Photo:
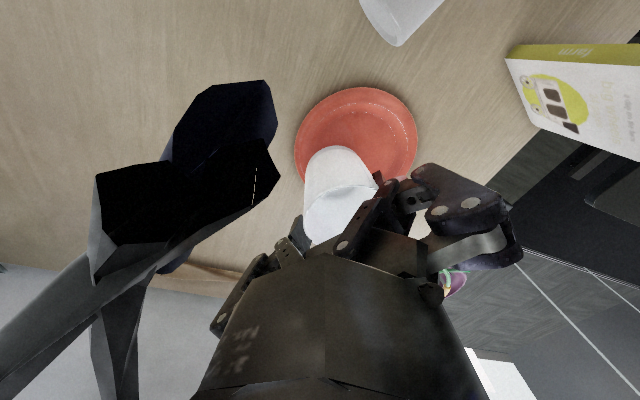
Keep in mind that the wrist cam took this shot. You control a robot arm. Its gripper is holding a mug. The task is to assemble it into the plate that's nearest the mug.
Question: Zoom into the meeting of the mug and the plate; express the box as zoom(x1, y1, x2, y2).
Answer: zoom(220, 50, 450, 280)
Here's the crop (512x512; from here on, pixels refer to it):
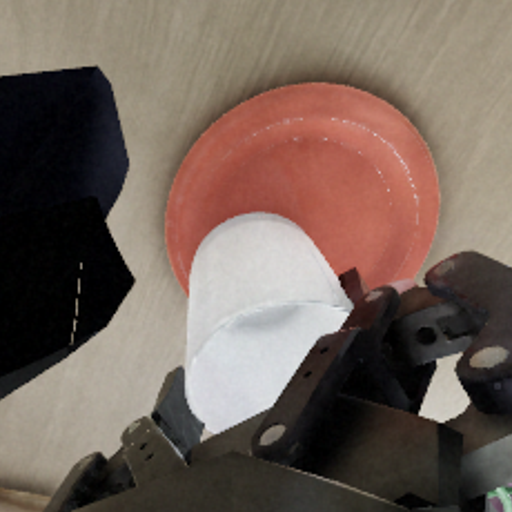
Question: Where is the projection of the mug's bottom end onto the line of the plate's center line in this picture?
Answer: [305, 243]
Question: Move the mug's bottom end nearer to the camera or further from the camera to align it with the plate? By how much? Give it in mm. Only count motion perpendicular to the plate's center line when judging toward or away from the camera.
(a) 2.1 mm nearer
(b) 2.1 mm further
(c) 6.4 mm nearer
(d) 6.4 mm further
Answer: c
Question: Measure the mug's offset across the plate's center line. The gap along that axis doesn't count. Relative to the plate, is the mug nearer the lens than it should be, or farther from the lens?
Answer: Farther
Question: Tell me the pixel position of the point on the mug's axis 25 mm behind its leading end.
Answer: [260, 298]
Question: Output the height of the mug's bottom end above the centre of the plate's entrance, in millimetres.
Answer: 3.6 mm
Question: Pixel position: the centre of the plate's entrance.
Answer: [303, 240]
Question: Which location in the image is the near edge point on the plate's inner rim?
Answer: [272, 126]
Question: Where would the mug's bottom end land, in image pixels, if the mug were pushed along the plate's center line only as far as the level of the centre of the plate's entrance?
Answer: [253, 268]
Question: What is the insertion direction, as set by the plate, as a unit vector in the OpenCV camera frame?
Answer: [-0.05, -0.58, 0.81]
